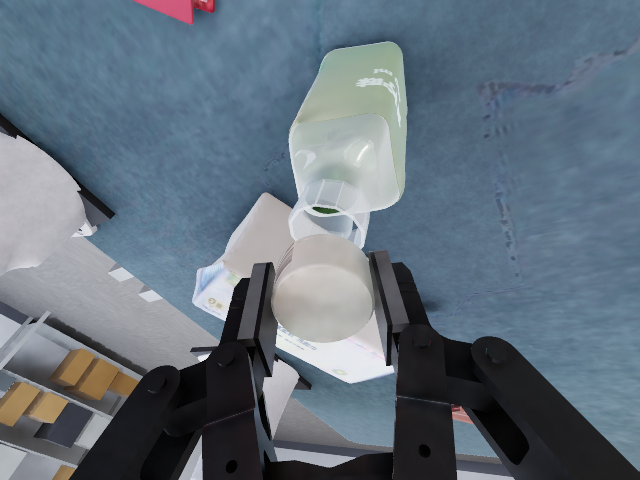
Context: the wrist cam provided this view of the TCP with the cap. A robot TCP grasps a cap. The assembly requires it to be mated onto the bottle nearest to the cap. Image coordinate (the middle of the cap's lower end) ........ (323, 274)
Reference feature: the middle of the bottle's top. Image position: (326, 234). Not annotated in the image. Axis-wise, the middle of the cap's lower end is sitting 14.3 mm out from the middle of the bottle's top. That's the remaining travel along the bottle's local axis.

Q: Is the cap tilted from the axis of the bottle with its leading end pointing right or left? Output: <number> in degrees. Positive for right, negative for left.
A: -9

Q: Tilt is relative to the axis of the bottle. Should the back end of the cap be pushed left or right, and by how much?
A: Left, 9°

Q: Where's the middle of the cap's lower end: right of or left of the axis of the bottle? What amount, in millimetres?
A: Right, 3.8 mm

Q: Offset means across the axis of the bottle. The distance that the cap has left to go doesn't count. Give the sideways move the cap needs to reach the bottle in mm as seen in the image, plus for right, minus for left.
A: -3.8 mm

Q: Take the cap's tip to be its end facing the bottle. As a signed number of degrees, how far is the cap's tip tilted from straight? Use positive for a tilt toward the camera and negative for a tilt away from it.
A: -19°

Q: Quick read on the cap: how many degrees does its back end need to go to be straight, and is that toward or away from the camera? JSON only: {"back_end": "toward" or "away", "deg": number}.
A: {"back_end": "away", "deg": 19}

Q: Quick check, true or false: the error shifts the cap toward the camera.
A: False

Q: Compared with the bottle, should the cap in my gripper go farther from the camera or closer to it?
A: It should go closer to the camera.

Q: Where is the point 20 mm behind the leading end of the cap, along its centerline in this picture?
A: (322, 307)

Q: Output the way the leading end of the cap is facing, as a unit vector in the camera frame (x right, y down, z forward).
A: [0.02, -0.50, 0.87]

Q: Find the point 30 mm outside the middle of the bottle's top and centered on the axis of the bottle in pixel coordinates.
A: (307, 292)

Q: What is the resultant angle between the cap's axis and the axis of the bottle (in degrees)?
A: 21°
